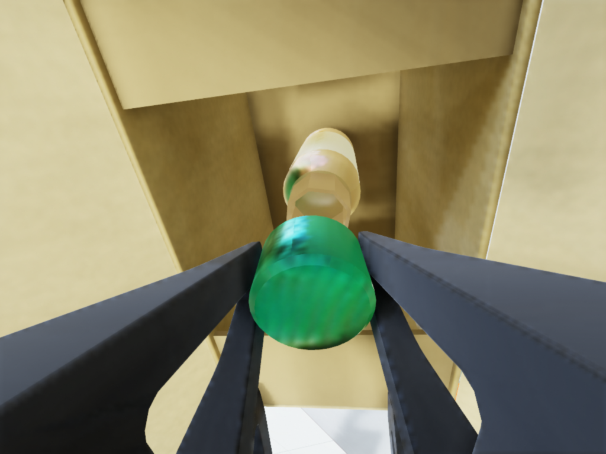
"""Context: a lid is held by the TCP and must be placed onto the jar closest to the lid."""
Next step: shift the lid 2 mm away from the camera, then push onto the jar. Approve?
No. That move goes the wrong way. Swing the lid's rear end 5° left and 2° away from the camera, pivoting on its leading end. Move the lid 2 mm toward the camera. Then slide it straight on.
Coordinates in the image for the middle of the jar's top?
(317, 218)
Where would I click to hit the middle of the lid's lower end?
(311, 259)
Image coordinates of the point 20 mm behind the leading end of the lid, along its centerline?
(313, 303)
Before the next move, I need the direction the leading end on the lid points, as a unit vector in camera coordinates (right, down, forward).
[0.01, -0.45, 0.89]
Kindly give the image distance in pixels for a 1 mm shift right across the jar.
2.5
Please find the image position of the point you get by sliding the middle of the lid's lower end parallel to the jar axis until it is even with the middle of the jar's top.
(316, 222)
